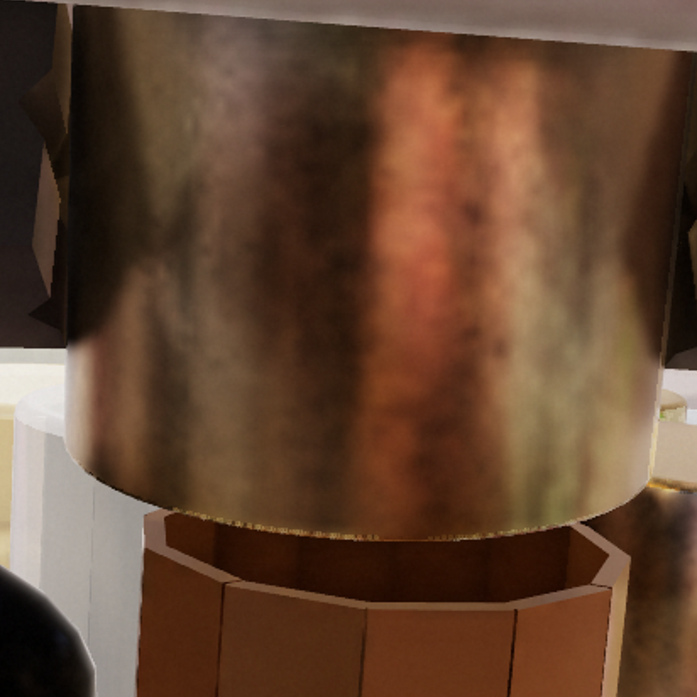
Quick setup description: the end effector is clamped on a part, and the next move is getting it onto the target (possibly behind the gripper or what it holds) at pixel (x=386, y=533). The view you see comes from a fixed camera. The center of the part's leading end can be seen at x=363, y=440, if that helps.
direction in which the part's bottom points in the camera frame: [-0.07, 0.97, 0.24]
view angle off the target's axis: 76°
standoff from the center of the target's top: 6.6 mm
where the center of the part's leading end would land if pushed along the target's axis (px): x=357, y=532
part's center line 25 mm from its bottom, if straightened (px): x=388, y=73
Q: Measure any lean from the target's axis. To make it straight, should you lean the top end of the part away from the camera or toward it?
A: away
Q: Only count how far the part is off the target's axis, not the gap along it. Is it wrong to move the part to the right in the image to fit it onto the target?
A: No
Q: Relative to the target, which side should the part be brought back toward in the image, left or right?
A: Right
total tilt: 6°
